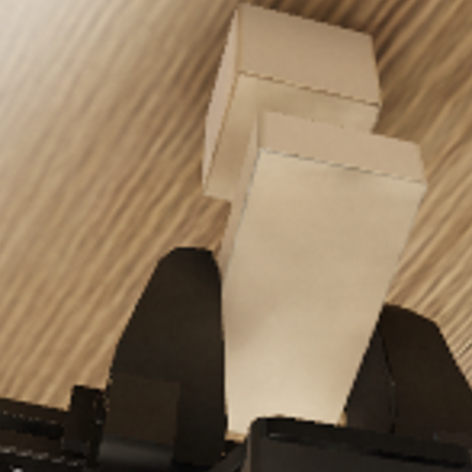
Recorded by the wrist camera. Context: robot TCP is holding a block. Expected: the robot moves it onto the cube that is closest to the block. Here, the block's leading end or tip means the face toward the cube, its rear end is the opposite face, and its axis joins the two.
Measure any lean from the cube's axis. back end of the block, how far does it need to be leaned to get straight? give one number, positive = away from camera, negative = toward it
+5°
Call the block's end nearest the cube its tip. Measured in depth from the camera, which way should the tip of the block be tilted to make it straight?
Toward the camera
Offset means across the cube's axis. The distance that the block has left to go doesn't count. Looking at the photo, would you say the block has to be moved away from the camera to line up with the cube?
No
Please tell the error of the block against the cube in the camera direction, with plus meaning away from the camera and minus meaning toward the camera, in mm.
+10 mm
